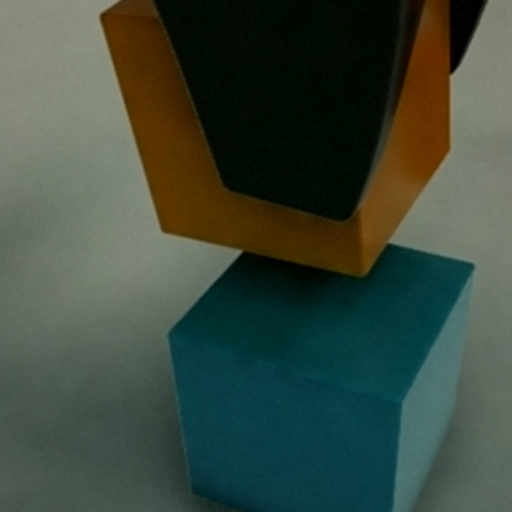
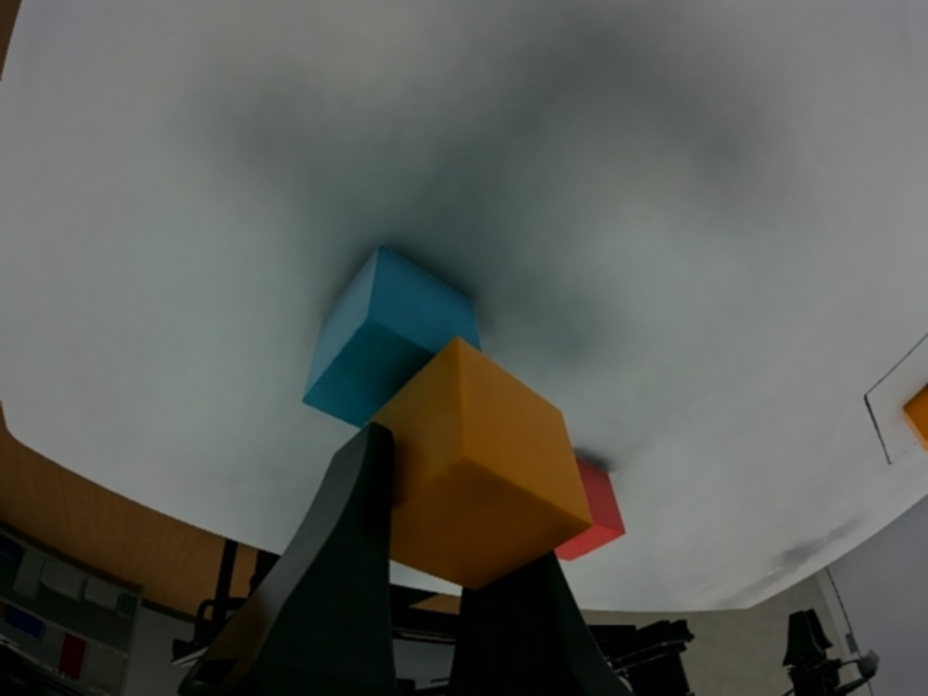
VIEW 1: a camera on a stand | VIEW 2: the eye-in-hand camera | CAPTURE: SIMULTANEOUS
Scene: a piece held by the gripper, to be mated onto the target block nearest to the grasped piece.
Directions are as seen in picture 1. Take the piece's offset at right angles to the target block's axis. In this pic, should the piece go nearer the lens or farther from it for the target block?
Nearer
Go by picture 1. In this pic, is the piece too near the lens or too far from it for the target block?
Too far
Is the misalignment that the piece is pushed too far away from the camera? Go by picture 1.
Yes
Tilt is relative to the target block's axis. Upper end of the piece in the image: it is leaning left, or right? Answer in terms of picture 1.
left
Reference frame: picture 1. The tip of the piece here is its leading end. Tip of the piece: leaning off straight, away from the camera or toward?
Away
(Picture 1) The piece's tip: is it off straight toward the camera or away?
Away, by 4°.
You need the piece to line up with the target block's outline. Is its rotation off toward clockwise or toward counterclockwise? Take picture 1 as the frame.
It's off toward clockwise.
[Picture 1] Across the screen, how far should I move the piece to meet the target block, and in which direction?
3.6 mm to the right
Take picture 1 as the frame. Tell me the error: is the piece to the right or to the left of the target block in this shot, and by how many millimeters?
To the left, 3.6 millimeters
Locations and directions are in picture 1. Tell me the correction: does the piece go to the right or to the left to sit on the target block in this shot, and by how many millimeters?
To the right, 3.6 millimeters
